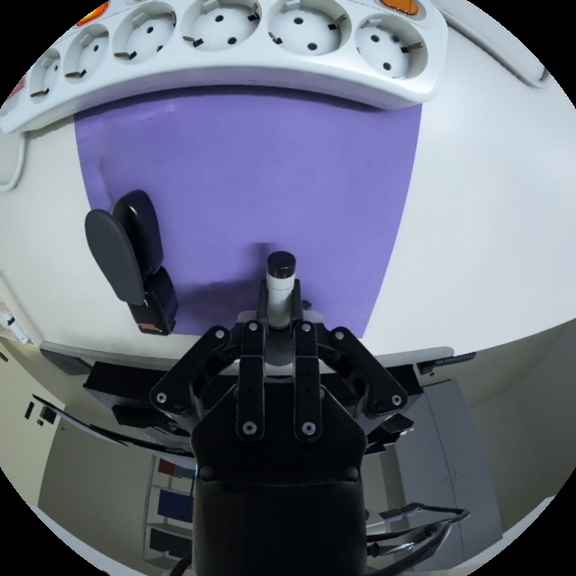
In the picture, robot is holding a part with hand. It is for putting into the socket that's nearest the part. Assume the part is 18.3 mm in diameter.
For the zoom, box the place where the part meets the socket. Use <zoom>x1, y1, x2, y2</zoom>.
<zoom>220, 250, 330, 360</zoom>
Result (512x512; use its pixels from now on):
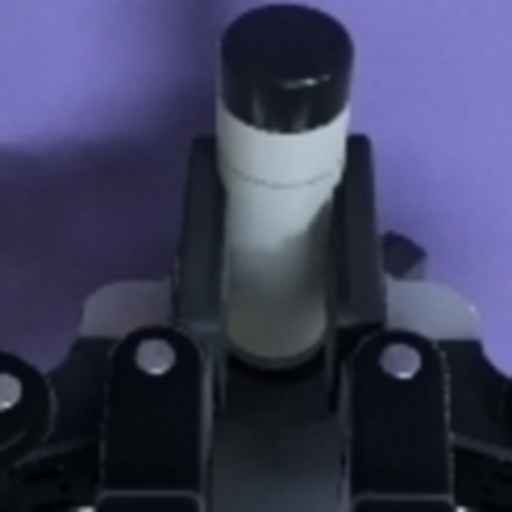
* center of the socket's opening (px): (277,340)
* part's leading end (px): (273,326)
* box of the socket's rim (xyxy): [220, 299, 334, 384]
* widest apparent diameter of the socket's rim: 114 px
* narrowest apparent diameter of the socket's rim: 84 px
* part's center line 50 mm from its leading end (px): (284,97)
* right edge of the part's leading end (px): (327,328)
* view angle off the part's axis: 38°
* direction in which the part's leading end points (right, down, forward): [-0.06, 0.72, 0.69]
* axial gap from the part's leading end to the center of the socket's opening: 5.8 mm
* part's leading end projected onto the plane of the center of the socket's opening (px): (272,350)
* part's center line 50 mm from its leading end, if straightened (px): (280,78)
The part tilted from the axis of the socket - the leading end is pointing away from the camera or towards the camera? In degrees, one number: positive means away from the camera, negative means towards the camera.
5
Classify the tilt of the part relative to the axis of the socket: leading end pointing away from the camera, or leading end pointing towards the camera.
away
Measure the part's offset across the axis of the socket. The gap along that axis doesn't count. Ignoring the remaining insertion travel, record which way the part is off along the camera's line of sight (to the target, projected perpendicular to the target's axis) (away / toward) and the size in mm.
Toward, 2.2 mm
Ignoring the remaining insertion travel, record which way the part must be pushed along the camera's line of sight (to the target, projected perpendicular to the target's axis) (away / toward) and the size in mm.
Away, 2.2 mm
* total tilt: 5°
